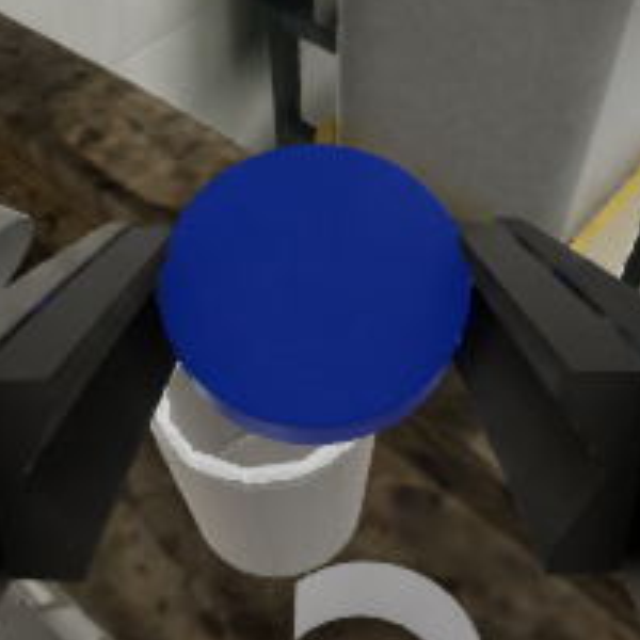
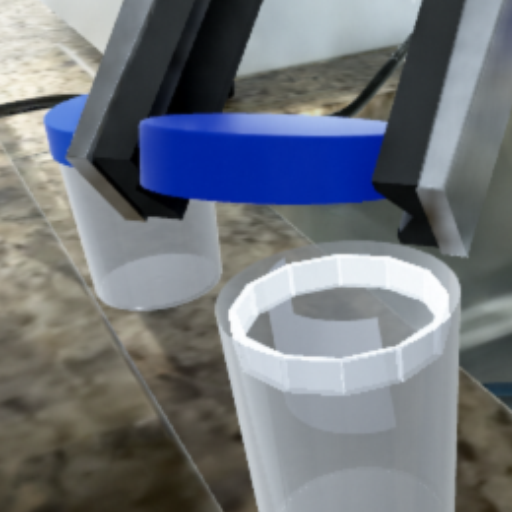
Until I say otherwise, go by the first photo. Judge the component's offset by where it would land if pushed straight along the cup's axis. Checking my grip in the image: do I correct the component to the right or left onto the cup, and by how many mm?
Left, 9.7 mm

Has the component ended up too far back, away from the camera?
No

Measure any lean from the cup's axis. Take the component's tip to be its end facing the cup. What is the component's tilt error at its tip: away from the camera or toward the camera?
The tip is off by 15° away from the camera.

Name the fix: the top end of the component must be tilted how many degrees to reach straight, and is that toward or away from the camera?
15 degrees away from the camera

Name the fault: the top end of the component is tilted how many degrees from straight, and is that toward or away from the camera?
15 degrees toward the camera
